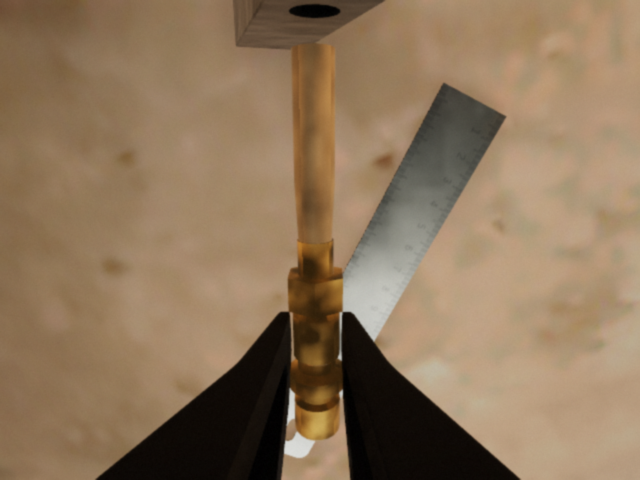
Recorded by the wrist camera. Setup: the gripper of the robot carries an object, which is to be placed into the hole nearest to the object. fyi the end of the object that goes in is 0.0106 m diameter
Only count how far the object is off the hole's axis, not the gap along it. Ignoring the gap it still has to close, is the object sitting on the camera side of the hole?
No

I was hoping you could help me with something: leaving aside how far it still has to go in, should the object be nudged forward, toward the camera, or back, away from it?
forward

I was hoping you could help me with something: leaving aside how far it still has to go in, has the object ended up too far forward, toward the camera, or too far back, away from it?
back

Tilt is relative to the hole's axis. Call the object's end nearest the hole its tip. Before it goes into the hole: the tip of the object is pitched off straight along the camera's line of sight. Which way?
Away from the lens

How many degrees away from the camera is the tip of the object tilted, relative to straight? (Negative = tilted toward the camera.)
4°

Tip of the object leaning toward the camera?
No
